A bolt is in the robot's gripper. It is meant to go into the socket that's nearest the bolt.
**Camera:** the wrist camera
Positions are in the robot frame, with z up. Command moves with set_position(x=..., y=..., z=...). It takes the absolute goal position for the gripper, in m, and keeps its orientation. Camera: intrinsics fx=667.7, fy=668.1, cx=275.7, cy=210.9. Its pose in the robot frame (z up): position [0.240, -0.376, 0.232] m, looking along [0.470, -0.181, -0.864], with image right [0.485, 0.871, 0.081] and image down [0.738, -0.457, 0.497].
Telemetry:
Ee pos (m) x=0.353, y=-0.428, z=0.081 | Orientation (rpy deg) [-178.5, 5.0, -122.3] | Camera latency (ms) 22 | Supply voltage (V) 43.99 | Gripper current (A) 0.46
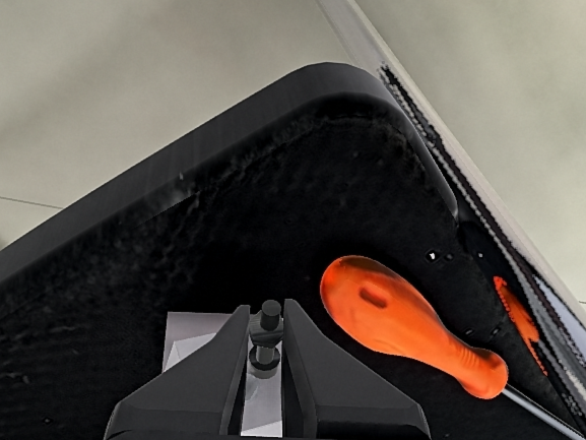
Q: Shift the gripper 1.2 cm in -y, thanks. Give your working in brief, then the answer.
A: Now at x=0.353, y=-0.428, z=0.081
Move by x=0.000, y=-0.012, z=0.000
x: 0.353 + 0.000 = 0.353
y: -0.428 - 0.012 = -0.440
z: 0.081 + 0.000 = 0.081
So: set_position(x=0.353, y=-0.440, z=0.081)
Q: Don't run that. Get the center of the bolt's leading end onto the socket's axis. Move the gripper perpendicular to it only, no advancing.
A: set_position(x=0.351, y=-0.429, z=0.079)
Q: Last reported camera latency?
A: 22 ms
